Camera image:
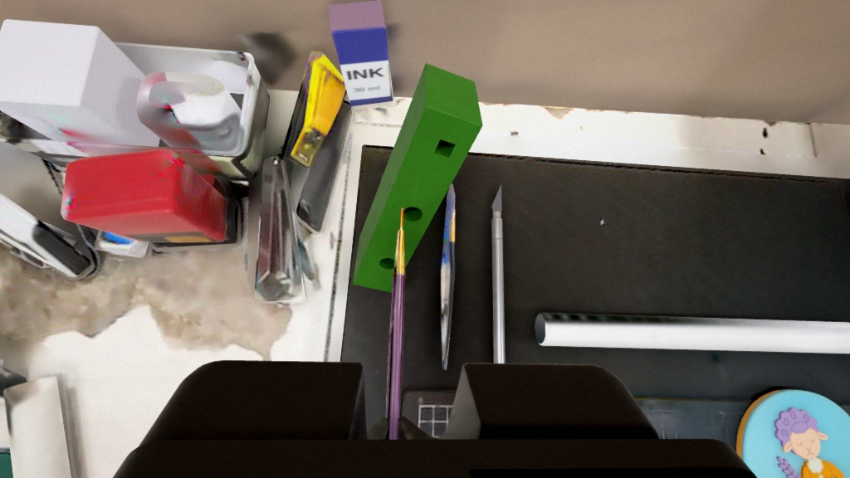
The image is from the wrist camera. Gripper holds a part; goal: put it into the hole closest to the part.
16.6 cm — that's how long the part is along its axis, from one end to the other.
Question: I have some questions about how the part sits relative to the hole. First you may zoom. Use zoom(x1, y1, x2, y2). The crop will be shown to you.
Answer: zoom(330, 140, 450, 260)
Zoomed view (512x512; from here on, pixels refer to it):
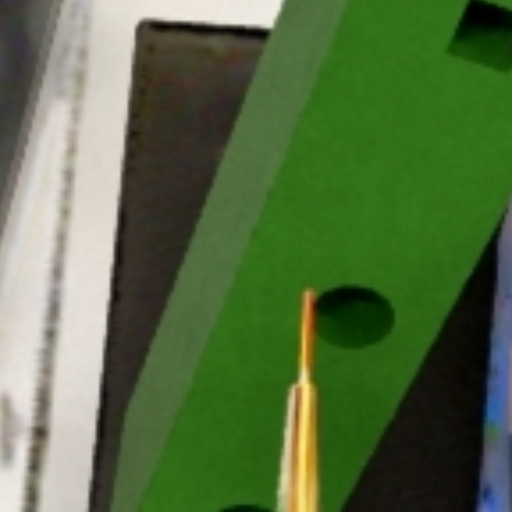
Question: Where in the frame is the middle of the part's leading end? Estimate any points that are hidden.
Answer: [309, 293]
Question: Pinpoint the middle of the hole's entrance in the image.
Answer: [351, 317]
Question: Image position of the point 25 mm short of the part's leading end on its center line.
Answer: [300, 482]
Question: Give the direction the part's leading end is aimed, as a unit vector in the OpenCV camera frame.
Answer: [0.01, -0.87, 0.49]
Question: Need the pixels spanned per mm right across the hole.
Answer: 8.0
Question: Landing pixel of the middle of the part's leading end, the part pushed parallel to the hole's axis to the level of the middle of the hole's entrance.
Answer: [311, 251]
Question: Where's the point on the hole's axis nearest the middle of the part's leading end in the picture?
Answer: [350, 358]
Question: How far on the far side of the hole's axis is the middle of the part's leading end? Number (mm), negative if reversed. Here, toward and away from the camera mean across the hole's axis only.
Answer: -10.5
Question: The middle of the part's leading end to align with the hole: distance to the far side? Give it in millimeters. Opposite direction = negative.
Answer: 10.5
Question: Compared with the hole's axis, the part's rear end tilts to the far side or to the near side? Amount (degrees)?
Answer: far side, 14 degrees
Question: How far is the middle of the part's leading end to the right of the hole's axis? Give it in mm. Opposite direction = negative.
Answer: -5.3
